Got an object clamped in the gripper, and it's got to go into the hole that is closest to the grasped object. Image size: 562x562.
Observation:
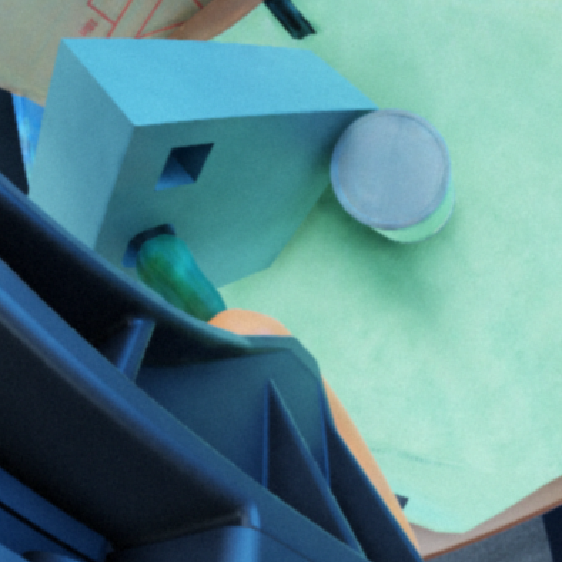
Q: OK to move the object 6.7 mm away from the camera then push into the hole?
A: No. Swing the object's back end 3° left and 6° toward the camera, pivoting on its leading end. Then make that move, and guide it straight in.
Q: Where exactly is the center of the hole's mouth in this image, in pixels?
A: x=149, y=246
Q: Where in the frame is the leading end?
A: x=149, y=245
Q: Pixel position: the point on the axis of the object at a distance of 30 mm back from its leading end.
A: x=211, y=321
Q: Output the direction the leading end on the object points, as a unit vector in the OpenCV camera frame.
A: [-0.63, -0.72, 0.29]
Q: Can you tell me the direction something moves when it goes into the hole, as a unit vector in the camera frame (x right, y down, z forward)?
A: [-0.58, -0.71, 0.39]
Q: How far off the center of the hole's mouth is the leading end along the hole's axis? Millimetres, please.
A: 3.2 mm
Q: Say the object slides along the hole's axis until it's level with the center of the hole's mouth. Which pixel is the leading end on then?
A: x=143, y=237
